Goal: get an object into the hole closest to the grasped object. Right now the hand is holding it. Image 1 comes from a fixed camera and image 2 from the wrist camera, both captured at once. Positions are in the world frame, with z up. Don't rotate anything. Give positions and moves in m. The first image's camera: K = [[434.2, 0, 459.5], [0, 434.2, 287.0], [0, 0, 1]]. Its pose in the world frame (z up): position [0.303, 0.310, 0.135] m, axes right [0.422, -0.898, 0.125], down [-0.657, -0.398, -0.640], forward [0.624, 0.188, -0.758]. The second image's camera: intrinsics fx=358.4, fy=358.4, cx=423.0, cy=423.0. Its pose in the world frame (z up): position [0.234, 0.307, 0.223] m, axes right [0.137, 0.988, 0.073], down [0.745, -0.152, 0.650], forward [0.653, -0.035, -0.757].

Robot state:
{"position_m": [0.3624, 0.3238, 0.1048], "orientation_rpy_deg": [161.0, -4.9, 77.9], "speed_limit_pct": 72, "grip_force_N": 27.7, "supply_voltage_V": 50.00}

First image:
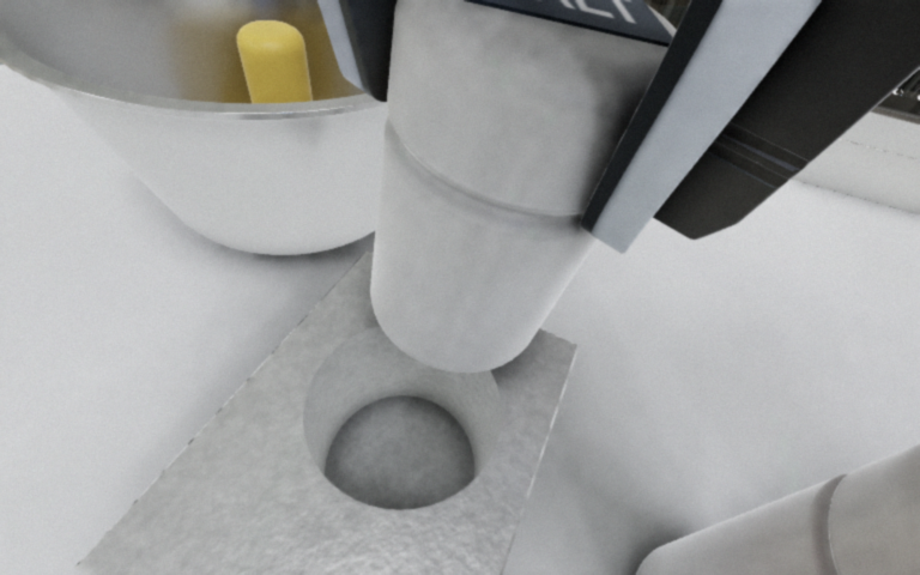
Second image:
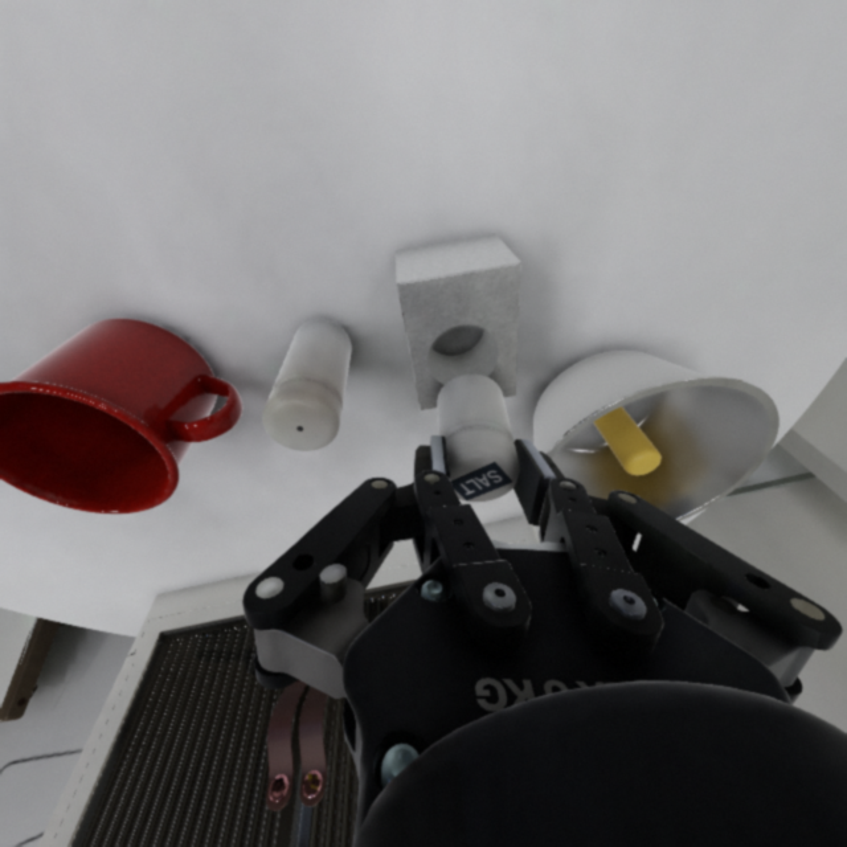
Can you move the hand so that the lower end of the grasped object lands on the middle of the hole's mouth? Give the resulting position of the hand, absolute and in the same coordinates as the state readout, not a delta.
[0.3390, 0.3226, 0.0986]
